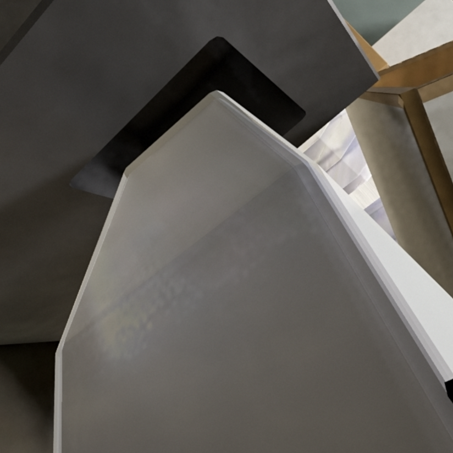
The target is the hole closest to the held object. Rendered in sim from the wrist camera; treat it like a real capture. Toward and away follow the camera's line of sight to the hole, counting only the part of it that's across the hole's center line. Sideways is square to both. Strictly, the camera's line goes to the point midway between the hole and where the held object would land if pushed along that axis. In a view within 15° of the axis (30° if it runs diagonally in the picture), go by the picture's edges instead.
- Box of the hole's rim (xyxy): [65, 32, 308, 218]
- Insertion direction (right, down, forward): [-0.44, -0.74, 0.51]
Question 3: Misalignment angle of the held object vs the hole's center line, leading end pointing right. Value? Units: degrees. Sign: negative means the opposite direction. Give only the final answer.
8
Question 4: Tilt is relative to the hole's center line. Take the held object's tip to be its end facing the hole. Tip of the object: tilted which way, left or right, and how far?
8° to the right
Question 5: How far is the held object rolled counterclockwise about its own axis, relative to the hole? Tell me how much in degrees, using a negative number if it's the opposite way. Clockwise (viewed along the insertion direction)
-1
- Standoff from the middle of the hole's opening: 0.62 cm
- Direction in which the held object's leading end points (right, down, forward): [-0.17, -0.62, 0.76]
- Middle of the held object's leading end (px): (211, 168)
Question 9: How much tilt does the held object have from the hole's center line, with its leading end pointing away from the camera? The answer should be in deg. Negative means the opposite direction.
21
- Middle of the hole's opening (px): (198, 146)
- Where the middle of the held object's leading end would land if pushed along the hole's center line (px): (199, 148)
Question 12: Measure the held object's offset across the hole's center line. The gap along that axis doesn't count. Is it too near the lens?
No
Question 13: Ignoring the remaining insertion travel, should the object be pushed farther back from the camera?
No.
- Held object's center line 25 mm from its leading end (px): (240, 247)
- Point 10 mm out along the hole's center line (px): (219, 178)
